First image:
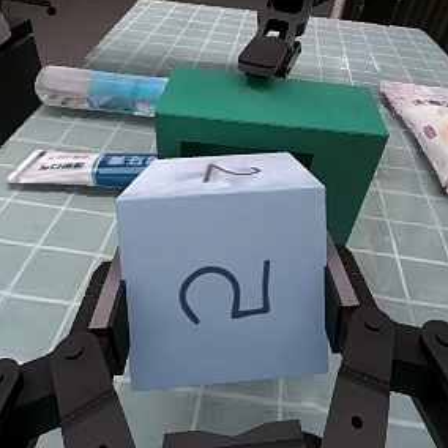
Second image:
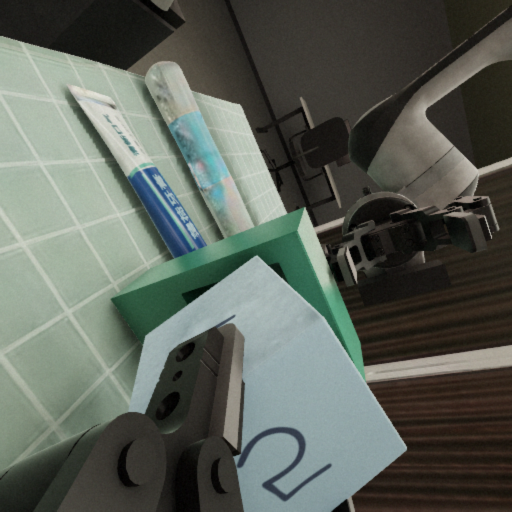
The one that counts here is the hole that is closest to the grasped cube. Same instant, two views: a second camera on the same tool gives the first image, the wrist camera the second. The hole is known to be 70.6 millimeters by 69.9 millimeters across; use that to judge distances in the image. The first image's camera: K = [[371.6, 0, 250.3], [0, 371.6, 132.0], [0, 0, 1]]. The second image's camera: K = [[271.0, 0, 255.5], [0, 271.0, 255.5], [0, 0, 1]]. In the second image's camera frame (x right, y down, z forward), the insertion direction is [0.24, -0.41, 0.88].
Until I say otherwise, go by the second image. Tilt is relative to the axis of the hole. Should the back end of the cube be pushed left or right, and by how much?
Left, 24°
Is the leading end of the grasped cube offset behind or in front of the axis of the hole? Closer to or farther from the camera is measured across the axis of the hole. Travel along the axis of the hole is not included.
in front
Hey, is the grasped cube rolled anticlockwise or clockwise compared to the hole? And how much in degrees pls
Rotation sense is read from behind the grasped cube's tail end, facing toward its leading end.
anticlockwise, 7°
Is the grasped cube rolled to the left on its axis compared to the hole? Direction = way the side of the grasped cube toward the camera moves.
yes
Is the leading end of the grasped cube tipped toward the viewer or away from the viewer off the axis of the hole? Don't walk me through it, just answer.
away
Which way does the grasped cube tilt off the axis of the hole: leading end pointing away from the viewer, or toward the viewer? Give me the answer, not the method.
away
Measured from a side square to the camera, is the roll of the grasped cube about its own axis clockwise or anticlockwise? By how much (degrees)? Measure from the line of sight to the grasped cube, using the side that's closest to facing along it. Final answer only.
anticlockwise, 16°
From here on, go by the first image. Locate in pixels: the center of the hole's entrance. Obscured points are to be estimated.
(242, 194)
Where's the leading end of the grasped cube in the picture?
(225, 219)
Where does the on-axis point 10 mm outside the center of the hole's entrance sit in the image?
(241, 206)
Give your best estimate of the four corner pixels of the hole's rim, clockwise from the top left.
(180, 140), (313, 153), (292, 237), (182, 227)
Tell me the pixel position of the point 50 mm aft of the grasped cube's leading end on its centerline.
(226, 263)
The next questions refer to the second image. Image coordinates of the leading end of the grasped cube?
(239, 339)
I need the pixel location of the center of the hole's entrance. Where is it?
(250, 325)
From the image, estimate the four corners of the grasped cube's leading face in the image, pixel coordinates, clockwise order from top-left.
(144, 335), (256, 254), (317, 343), (224, 414)
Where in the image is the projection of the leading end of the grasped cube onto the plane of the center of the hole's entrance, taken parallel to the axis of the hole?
(250, 314)
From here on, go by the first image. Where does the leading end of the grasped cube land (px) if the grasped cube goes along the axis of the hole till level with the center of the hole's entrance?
(229, 188)
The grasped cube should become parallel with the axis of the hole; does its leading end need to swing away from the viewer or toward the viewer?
toward
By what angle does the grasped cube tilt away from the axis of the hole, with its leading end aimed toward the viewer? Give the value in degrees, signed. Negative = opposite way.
-30
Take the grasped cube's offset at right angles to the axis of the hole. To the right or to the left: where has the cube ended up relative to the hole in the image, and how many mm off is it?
To the left, 7.6 mm
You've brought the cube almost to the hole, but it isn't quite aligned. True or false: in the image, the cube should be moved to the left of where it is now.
False
